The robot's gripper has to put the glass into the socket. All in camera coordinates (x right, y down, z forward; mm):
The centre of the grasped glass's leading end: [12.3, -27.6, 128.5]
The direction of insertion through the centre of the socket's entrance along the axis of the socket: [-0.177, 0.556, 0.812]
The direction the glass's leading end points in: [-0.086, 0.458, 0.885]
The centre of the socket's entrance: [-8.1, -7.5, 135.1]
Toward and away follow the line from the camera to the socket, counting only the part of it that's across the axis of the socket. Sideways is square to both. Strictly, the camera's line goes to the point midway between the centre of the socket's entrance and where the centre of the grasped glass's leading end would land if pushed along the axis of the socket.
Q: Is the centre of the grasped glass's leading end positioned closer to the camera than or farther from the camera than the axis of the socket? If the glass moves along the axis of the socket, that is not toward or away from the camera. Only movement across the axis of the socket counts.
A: Farther

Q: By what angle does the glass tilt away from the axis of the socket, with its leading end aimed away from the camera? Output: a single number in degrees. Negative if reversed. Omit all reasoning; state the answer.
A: +8

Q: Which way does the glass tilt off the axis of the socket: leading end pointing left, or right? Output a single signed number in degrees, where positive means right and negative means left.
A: +4

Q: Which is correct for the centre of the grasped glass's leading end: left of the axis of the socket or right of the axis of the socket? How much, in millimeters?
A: 14 mm right
